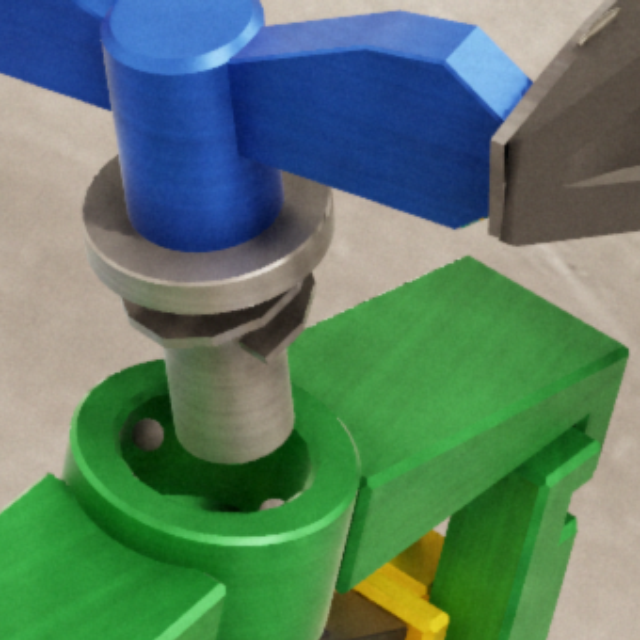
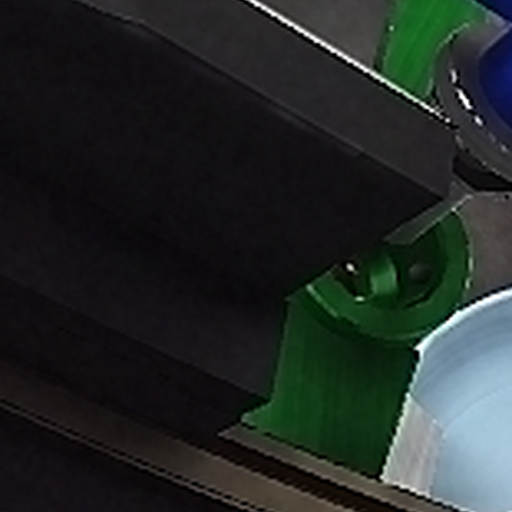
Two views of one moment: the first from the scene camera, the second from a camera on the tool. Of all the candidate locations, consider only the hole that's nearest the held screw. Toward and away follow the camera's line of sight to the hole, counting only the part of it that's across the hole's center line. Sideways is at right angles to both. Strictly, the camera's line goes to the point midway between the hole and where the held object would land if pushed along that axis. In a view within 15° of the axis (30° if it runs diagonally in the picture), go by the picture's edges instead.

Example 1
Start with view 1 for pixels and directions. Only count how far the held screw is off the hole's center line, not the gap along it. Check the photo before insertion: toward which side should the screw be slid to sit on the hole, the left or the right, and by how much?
The left, 1.6 mm

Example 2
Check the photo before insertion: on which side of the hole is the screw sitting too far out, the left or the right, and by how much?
The right, 1.6 mm

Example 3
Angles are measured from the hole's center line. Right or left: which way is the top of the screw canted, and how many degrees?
Left, 14 degrees

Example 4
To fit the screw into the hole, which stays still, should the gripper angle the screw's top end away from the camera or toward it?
Angle the top end 7 degrees away from the camera.

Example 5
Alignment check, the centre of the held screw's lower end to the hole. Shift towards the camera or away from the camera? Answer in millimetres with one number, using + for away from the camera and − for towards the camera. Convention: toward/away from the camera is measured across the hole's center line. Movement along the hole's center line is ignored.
+2.7

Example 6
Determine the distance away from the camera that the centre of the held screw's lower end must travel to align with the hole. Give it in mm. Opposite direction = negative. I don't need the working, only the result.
+2.7

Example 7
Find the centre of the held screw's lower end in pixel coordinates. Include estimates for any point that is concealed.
(236, 432)

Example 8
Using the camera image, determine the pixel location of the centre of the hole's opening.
(216, 445)

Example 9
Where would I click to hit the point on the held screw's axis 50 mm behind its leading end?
(183, 35)

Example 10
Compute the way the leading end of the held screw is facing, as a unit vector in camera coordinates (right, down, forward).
[0.11, 0.73, 0.68]

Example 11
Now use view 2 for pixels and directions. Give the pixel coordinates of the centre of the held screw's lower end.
(380, 213)

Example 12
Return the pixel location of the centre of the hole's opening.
(382, 240)

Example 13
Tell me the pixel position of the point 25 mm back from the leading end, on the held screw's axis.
(494, 118)

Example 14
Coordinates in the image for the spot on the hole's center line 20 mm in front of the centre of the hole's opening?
(448, 184)

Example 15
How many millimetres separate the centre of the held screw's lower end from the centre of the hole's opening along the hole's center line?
4.1 mm

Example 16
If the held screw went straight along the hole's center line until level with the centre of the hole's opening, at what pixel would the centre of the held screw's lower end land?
(368, 224)

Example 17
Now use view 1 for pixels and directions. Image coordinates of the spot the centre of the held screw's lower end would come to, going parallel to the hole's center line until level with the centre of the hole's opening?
(229, 464)

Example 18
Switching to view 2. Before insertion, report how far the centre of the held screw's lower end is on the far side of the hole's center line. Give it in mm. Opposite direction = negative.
0.0
